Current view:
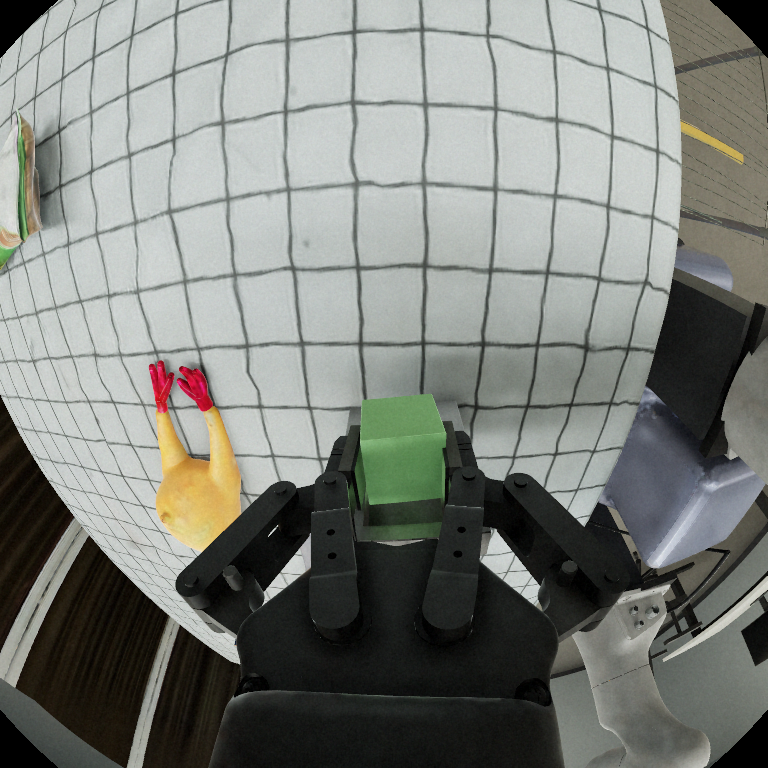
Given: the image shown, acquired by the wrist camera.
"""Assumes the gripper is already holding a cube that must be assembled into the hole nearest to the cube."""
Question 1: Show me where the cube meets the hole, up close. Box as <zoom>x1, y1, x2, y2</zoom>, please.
<zoom>310, 390, 500, 580</zoom>
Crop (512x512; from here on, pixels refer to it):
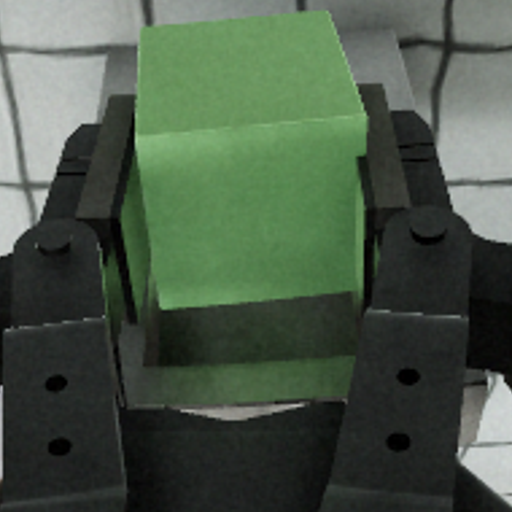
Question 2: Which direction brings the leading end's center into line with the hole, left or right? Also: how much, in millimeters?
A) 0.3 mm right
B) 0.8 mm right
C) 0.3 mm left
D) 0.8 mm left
D
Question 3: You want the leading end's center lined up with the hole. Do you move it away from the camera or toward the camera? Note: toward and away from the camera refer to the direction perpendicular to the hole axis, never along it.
Toward
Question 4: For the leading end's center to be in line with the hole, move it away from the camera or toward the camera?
Toward
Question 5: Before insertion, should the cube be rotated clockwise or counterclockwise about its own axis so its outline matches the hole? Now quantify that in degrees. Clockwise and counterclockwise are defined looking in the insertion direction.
Clockwise, 3 degrees
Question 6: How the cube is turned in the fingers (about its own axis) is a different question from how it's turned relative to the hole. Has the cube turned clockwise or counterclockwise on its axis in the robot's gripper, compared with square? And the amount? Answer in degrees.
Counterclockwise, 6 degrees
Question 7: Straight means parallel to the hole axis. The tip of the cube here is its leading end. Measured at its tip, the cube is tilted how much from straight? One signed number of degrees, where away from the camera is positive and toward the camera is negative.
-6°
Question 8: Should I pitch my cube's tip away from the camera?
Yes.
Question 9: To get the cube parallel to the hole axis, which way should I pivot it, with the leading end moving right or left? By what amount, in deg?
Right, 1 degree
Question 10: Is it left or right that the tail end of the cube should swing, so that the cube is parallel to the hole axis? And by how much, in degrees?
Left, 1 degree
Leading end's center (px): [253, 233]
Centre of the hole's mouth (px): [252, 275]
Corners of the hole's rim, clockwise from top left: [154, 206], [344, 193], [368, 354], [142, 367]
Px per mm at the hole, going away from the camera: 4.0
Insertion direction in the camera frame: [0.10, 0.86, 0.50]
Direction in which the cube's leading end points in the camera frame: [0.08, 0.91, 0.41]
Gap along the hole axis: 6.6 mm
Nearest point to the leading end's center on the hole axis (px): [250, 251]
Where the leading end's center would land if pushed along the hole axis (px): [255, 258]
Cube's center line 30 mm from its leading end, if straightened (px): [242, 105]
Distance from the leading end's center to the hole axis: 4.5 mm
